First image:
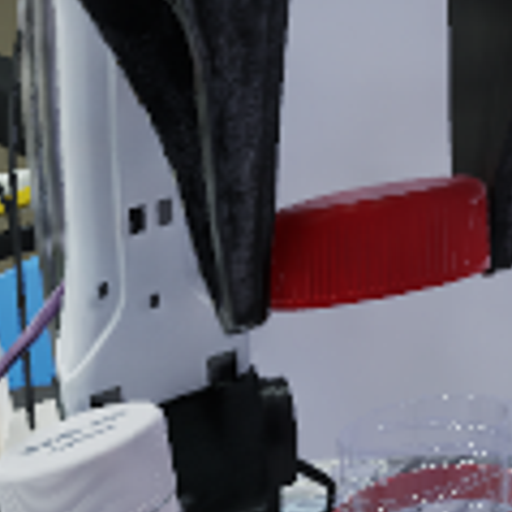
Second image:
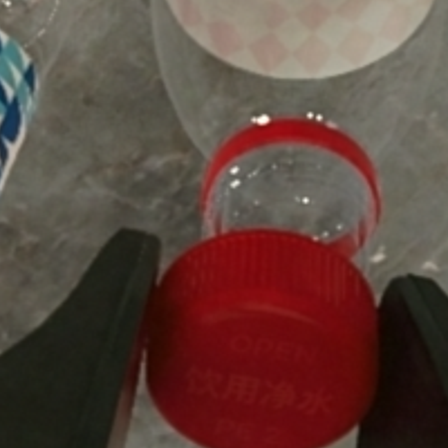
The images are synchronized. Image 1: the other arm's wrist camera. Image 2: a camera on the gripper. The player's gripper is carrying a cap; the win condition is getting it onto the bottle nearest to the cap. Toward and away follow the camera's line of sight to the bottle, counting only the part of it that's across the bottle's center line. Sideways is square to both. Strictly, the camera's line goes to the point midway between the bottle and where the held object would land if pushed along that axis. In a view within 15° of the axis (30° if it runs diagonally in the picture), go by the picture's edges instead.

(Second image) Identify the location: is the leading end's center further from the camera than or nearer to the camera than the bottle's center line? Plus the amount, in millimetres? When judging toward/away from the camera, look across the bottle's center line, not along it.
Nearer, 8 mm

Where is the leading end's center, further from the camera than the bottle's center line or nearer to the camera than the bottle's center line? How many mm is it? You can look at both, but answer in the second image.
Nearer, 8 mm

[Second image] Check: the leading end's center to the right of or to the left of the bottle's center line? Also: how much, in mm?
Left, 3 mm

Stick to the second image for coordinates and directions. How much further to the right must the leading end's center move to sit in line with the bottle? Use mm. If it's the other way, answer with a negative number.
+3

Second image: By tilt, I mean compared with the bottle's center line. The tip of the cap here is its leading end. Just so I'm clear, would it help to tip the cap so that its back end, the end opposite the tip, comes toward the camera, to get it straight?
No

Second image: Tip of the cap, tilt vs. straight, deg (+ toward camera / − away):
-4°

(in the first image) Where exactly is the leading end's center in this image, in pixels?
(377, 283)

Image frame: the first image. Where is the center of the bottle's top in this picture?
(427, 420)

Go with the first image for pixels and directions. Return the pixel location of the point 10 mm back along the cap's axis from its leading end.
(375, 211)

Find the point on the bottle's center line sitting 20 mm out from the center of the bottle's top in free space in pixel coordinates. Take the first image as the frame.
(424, 279)

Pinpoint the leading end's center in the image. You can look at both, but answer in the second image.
(264, 317)

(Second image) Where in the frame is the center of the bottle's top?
(288, 261)

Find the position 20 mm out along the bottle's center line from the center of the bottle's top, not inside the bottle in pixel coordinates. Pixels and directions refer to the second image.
(284, 363)

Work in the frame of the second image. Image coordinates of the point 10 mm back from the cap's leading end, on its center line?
(261, 374)

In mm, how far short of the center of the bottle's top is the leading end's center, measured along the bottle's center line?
19 mm

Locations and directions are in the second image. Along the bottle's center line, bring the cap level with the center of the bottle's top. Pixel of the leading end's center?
(270, 221)

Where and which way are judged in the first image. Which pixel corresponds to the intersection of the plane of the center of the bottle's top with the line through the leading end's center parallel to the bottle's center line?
(383, 416)

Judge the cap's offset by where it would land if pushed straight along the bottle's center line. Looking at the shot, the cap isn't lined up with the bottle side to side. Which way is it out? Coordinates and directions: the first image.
Left

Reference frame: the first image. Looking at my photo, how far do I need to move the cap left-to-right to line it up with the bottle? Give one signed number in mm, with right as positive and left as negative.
+6 mm
